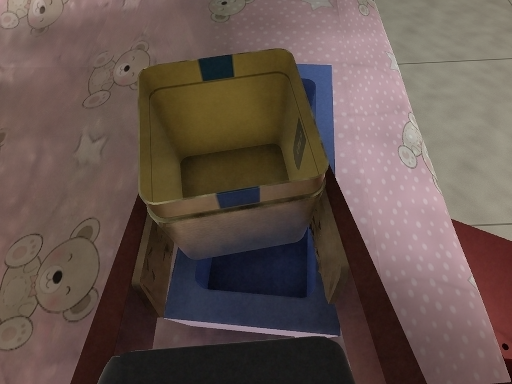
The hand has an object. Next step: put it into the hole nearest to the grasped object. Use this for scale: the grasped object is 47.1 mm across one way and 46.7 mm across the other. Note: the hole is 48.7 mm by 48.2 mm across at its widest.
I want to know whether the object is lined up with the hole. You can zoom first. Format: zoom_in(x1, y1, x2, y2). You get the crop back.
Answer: zoom_in(80, 60, 370, 350)
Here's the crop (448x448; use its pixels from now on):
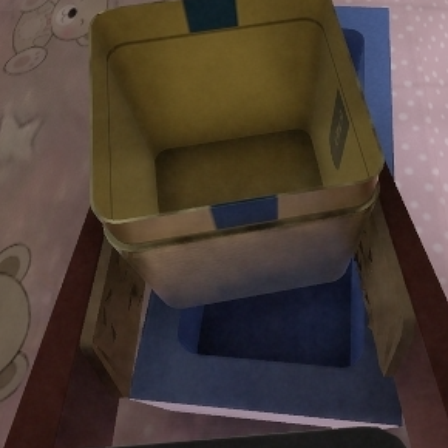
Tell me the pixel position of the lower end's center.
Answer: (243, 209)
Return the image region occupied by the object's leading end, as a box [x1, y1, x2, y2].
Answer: [149, 124, 352, 313]
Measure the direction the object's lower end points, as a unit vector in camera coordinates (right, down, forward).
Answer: [0.01, 0.44, 0.90]
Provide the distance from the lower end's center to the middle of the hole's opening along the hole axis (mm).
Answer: 13.9
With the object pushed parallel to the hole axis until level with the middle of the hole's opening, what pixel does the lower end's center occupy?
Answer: (247, 231)
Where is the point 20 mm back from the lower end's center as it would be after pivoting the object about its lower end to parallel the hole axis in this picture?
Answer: (236, 170)
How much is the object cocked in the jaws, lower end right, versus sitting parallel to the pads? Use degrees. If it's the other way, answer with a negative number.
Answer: 0
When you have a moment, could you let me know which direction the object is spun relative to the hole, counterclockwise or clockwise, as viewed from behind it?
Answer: Counterclockwise
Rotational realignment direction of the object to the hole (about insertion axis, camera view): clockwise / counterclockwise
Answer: clockwise
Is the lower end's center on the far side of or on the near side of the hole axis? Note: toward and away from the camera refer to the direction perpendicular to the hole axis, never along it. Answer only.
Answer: Far side
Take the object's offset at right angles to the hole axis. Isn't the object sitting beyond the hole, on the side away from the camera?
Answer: Yes
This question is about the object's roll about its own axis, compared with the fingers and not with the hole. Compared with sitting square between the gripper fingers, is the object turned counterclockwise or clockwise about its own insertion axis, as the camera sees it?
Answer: Counterclockwise
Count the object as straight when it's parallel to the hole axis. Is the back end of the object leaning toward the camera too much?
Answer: Yes
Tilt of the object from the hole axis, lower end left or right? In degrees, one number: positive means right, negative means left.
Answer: -1
